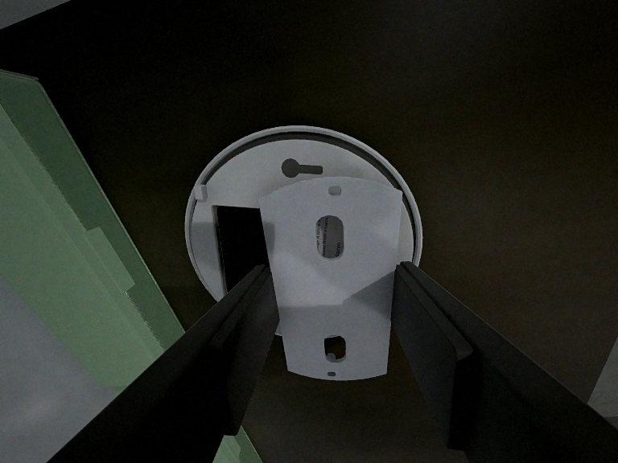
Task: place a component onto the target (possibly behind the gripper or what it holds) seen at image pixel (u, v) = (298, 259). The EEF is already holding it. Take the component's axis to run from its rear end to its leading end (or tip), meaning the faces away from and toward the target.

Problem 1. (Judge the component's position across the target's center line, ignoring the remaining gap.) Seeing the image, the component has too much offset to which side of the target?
The right
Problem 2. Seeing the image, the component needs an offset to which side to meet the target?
The left
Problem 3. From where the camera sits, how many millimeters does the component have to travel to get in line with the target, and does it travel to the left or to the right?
15.0 mm, to the left
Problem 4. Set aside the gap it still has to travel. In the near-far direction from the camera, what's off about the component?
It's too far from the camera.
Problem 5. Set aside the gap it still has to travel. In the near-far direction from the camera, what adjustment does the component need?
Move it nearer the camera.
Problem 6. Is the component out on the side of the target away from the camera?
Yes
